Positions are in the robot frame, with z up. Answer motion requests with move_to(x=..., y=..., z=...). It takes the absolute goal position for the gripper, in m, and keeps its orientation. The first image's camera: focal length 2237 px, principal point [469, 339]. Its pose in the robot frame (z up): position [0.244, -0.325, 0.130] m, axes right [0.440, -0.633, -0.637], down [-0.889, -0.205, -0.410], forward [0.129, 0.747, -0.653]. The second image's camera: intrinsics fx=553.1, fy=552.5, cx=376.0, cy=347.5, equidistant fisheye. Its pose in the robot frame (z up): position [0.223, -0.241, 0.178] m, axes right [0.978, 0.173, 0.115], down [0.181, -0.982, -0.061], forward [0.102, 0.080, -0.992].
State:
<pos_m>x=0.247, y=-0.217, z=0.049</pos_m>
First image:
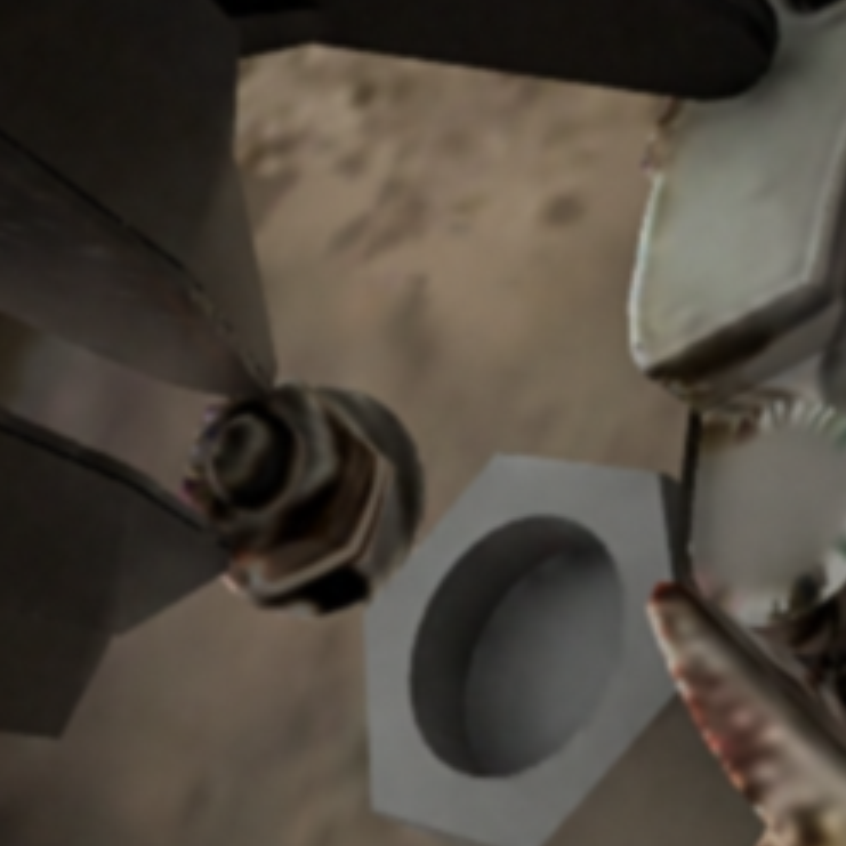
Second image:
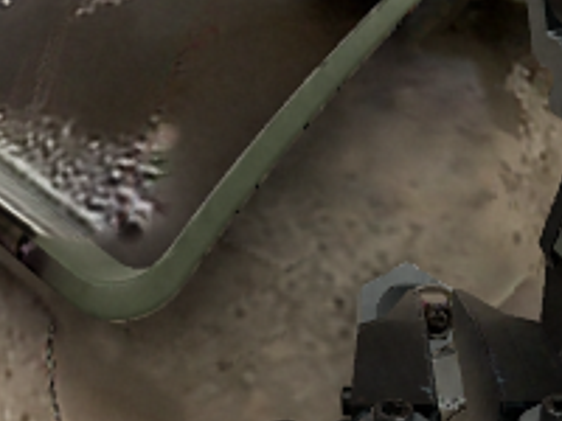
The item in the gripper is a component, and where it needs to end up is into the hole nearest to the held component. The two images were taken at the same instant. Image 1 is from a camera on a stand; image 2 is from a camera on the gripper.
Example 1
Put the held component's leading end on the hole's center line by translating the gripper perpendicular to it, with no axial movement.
move_to(x=0.245, y=-0.215, z=0.049)

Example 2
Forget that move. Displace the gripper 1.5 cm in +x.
move_to(x=0.262, y=-0.217, z=0.049)
